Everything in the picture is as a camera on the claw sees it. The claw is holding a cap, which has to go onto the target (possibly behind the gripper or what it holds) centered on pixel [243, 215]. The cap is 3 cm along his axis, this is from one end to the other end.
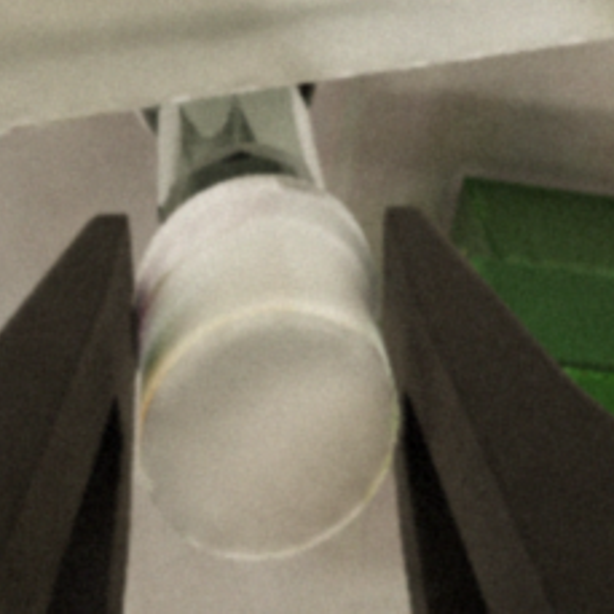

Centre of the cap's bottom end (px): (252, 286)
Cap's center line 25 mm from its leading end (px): (264, 407)
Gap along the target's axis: 15 mm
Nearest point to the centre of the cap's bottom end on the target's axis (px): (251, 305)
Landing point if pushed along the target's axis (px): (243, 198)

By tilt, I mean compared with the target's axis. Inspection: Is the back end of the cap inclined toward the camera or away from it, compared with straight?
The back end is inclined 15° toward the camera.

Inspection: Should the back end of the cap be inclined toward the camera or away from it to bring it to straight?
The back end should be inclined 15° away from the camera.

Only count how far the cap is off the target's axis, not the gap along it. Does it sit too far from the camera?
No.

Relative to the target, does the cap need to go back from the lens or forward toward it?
Back from the lens, 2 mm.
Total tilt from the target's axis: 15°
